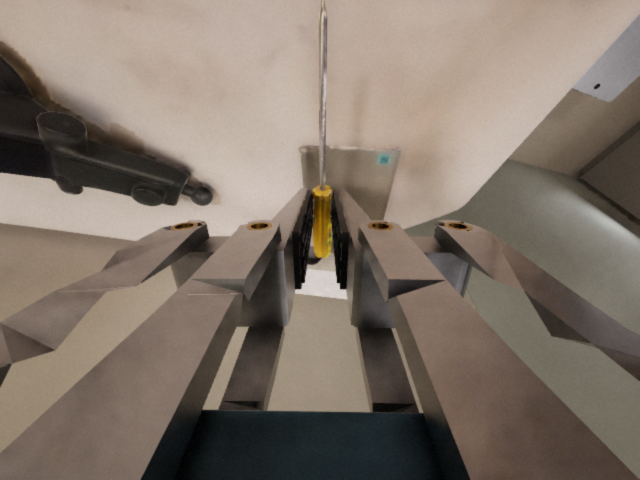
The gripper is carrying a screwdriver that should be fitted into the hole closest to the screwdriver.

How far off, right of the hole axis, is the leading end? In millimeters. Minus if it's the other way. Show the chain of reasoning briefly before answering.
Leading end at (322, 253), hole at (310, 254)
Gap along the axis ≈ 3.8 mm
Pushed straight in, it lands at (322, 256)
Its miss has a component of 12.1 px right
Scale that way ≈ 1.31 px/mm
Offset = 12.1 / 1.31 = 9.2 mm
So: 9.2
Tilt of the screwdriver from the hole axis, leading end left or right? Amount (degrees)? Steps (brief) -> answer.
Leading end at (322, 253)
50 mm back along its center line: (322, 200)
If it were straight, that would be at (322, 199)
The difference has a component of 0.3 px left
At about 1.71 px/mm, that's 0.3 / 1.71 = 0.2 mm
Its back end leans asin(0.2 / 50) = 0° that way
So: 0°
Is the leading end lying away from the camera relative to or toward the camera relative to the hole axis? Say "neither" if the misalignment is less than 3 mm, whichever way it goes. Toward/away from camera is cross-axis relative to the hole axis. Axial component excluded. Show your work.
Leading end at (322, 253), hole at (310, 254)
Gap along the axis ≈ 3.8 mm
Pushed straight in, it lands at (322, 256)
Its miss has a component of 1.9 px toward the camera
Scale that way ≈ 1.02 px/mm
Offset = 1.9 / 1.02 = 1.9 mm
So: neither
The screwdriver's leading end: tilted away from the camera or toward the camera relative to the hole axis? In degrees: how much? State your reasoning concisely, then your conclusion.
If it were straight, the screwdriver would be seen about 39° from end-on
It's seen about 38° from end-on
Its back end leans 39 - 38 = 1° toward the camera, so its leading end points away from the camera
So: Away, 1°
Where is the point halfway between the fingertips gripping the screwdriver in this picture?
(322, 207)
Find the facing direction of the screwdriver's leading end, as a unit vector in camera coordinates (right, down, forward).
[0.01, 0.66, 0.75]
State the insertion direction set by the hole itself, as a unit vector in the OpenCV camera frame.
[0.01, 0.68, 0.74]
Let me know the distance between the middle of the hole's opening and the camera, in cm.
17.2 cm
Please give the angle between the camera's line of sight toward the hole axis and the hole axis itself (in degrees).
39°
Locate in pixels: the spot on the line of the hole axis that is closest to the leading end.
(310, 251)
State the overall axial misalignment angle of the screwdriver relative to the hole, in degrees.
1°
